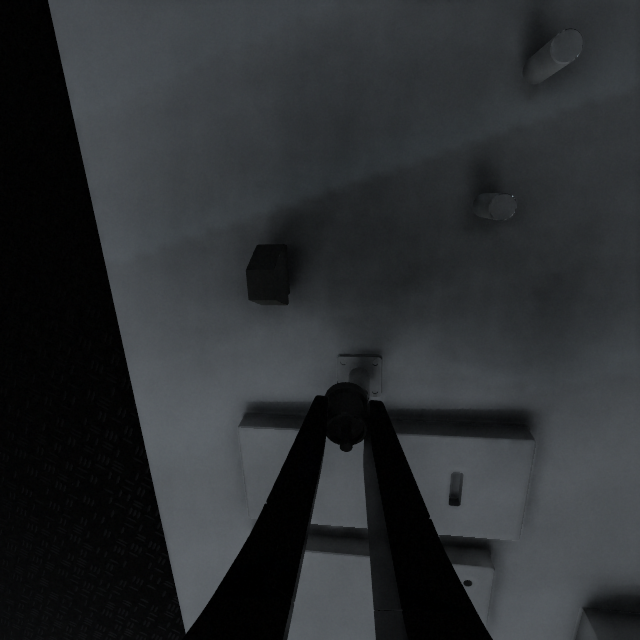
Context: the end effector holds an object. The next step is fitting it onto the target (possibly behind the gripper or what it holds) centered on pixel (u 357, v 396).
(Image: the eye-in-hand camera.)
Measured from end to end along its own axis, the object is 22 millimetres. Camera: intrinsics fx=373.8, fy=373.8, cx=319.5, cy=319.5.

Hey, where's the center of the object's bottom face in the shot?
(345, 398)

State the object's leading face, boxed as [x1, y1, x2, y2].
[324, 381, 367, 415]

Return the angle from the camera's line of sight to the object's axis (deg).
38

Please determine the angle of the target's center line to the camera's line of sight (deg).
30

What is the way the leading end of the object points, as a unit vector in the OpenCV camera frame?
[0.06, -0.44, 0.89]

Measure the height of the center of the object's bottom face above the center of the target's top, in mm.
7

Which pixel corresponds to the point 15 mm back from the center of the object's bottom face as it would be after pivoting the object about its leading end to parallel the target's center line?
(342, 424)

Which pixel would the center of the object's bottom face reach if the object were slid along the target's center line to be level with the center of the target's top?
(347, 388)

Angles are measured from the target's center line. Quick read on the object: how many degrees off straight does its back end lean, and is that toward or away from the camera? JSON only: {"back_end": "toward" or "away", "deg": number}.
{"back_end": "away", "deg": 8}

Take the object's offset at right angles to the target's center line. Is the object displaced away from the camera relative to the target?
No

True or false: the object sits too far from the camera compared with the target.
False

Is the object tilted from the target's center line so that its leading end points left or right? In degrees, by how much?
5 deg left

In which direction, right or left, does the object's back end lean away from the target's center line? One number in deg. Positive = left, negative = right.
-5
